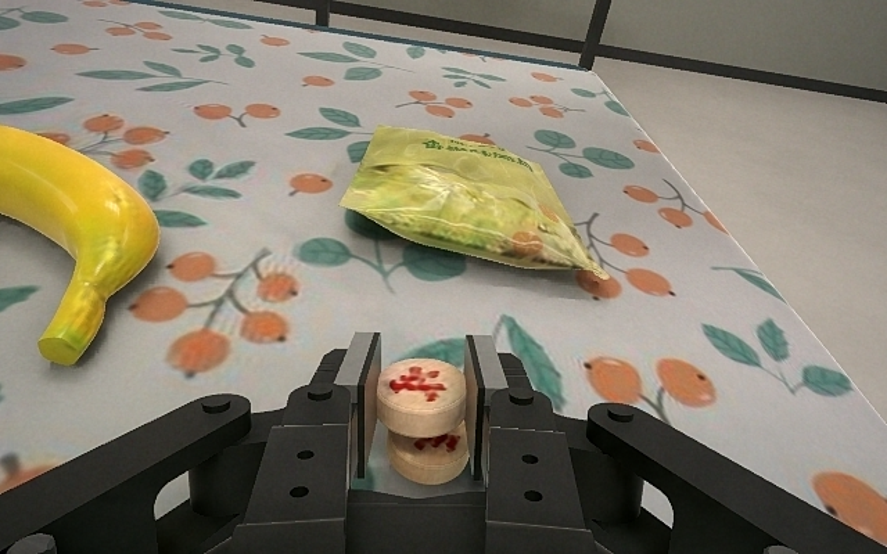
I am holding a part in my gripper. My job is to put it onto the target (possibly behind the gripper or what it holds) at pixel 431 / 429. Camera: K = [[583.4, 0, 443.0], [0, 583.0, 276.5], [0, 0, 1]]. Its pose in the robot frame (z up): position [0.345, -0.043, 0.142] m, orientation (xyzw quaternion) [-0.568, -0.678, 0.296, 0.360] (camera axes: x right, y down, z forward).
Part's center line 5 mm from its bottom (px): [421, 395]
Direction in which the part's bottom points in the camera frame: [-0.03, 0.91, 0.41]
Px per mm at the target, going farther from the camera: 2.7
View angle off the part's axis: 53°
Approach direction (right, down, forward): [-0.15, 0.81, 0.57]
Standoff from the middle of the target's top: 11.9 mm
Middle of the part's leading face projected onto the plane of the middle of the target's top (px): [415, 439]
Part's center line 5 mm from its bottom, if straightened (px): [423, 397]
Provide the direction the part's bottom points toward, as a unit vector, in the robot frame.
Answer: [0.18, 0.13, -0.98]
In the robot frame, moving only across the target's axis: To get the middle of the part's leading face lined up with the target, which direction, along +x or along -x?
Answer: -x
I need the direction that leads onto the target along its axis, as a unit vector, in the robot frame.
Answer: [0.00, 0.00, -1.00]
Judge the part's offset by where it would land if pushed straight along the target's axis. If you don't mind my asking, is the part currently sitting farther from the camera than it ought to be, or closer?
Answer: closer
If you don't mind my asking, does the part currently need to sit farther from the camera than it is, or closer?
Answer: farther
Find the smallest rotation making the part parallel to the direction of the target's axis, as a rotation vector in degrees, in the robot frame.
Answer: [-8, 10, 0]
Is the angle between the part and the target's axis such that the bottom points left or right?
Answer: Right
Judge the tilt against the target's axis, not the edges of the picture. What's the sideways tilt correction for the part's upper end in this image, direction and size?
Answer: Right, 8°
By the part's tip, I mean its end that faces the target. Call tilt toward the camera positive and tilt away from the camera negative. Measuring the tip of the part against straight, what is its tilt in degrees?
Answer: +10°
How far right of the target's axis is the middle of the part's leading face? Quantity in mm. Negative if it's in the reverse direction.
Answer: -3.8
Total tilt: 13°
